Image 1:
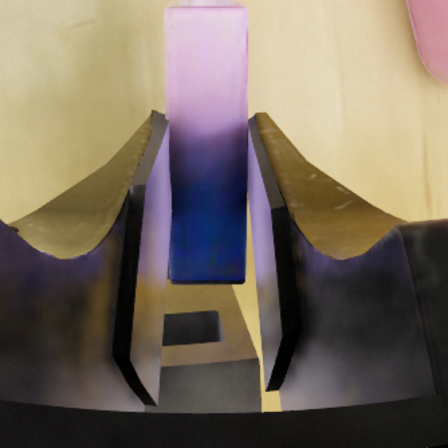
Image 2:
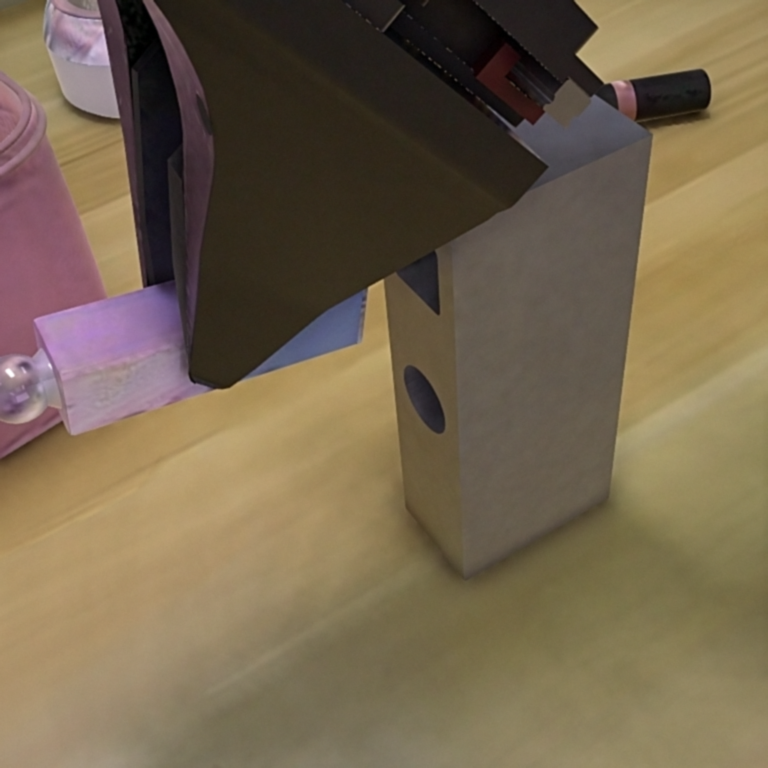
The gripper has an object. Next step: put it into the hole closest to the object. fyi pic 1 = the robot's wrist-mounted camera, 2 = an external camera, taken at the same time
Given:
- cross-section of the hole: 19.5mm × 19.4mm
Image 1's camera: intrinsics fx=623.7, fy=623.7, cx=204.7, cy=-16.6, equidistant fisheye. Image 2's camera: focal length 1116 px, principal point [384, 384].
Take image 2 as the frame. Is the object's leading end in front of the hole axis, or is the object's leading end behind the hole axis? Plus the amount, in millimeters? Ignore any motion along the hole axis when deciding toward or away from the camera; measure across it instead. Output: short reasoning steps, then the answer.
Image 2: leading end at [347, 289], hole at [414, 262]
Image 1: leading end at [207, 268], hole at [183, 327]
Let g be the gap along the axis, d the offset away from image 2's camera, and s the offset downward in image 2
s ≈ -0.9 mm
In image 2 it looks 16.6 mm out along the axis: 0.92 g + 0.38 d = 16.6
In image 1 it looks 7.4 mm across the axis (right is positive): 0.7 d - 0.72 s = 7.4
Solving: g = 14.1 mm, d = 9.6 mm
Answer: 9.6 mm behind

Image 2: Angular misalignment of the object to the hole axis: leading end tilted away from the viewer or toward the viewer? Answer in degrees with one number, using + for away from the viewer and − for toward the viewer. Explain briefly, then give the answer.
If it were straight, the object would be seen about 71° from end-on
It's seen about 68° from end-on
Its rear end leans 71 - 68 = 3° toward the viewer, so its leading end points away from the viewer
Answer: 3

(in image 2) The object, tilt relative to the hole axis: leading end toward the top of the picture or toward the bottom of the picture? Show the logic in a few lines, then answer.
Leading end at [347, 289]
50 mm back along its center line: [137, 352]
If it were straight, that would be at [146, 382]
The difference has a component of 30.7 px toward the top of the picture
At about 4.73 px/mm, that's 30.7 / 4.73 = 6.5 mm
Its rear end leans asin(6.5 / 50) = 7° that way, so its leading end points toward the bottom of the picture
Answer: down

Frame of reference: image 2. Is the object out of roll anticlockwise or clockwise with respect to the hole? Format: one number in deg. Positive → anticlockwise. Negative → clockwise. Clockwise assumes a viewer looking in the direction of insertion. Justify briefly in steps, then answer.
Across its leading end, its midline runs from [328, 264] to [366, 315]
Matched to the hole, that would run from [328, 267] to [366, 312]
So it's rolled about 5° clockwise
Answer: -5

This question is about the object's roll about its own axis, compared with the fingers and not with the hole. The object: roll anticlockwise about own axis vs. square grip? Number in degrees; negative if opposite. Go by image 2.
0
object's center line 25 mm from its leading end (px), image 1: [207, 180]
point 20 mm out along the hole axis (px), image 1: [178, 256]
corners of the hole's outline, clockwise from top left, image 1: [145, 315], [217, 309], [226, 341], [144, 347]
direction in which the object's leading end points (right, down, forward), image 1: [0.01, 1.00, 0.04]
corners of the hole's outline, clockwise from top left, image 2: [388, 206], [437, 251], [440, 318], [394, 272]
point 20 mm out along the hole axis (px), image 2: [338, 298]
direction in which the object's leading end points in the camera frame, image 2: [0.87, -0.30, 0.39]
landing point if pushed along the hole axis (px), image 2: [398, 265]
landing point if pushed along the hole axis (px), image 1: [210, 315]
